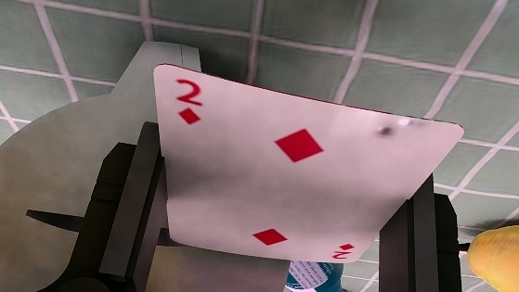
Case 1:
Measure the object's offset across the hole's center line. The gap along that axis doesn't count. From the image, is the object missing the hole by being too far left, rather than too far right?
No
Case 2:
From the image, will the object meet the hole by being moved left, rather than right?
Yes
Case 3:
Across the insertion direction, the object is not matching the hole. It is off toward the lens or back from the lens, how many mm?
Toward the lens, 14.0 mm.
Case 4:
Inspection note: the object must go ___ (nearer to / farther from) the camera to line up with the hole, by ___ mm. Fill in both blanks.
Farther from, 14.0 mm
